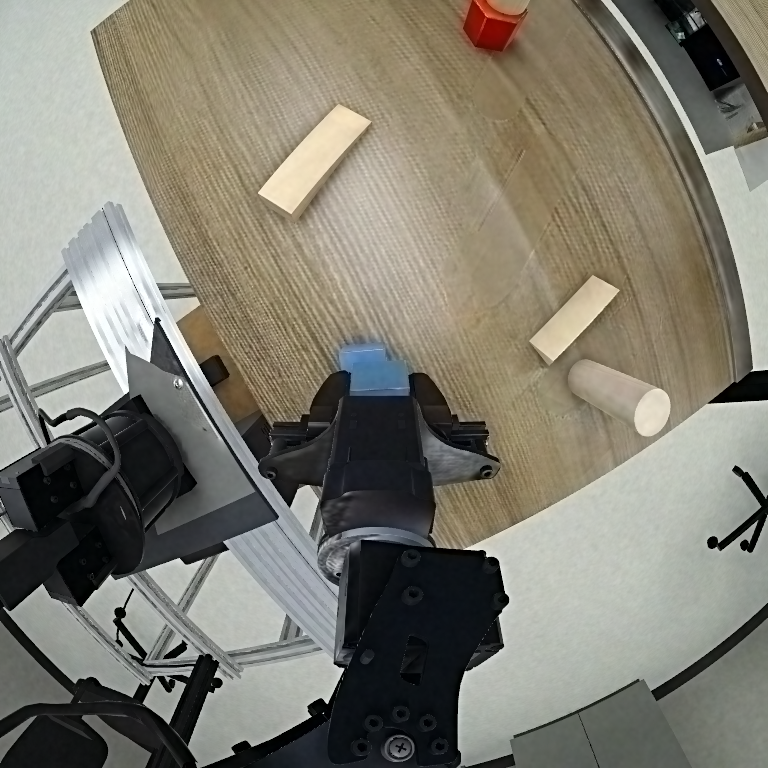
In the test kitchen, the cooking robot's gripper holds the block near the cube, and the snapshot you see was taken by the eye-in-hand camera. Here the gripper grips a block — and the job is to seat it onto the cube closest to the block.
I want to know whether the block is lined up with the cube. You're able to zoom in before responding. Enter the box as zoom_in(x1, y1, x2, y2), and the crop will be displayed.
zoom_in(320, 280, 480, 440)
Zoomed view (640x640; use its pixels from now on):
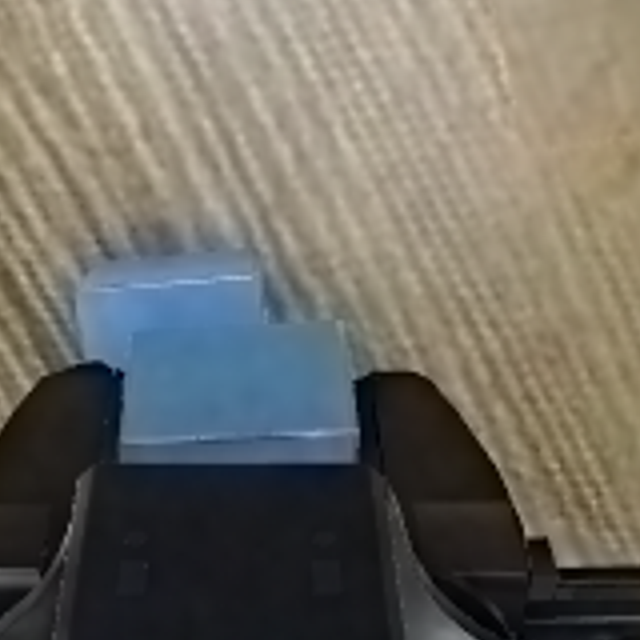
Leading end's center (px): (241, 413)
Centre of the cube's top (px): (176, 374)
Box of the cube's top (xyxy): [72, 269, 279, 476]
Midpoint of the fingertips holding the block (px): (238, 439)
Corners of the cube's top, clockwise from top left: (72, 287), (261, 269), (279, 460), (94, 476)
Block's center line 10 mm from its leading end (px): (241, 450)
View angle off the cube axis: 13°
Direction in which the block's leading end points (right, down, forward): [-0.01, -0.51, 0.86]

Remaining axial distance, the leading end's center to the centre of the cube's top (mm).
Hard to tell from nearly end-on: probably 7 to 31 mm. A side view would help.
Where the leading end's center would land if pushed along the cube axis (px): (243, 378)
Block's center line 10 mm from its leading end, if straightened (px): (241, 431)
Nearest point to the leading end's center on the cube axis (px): (167, 409)

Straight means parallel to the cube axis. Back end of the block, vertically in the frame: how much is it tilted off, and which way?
17°, down

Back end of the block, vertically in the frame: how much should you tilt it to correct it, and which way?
17°, up

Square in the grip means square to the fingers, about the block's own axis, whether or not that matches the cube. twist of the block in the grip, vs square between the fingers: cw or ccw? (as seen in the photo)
ccw

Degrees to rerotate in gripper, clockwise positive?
+3°
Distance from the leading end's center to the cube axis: 10.5 mm
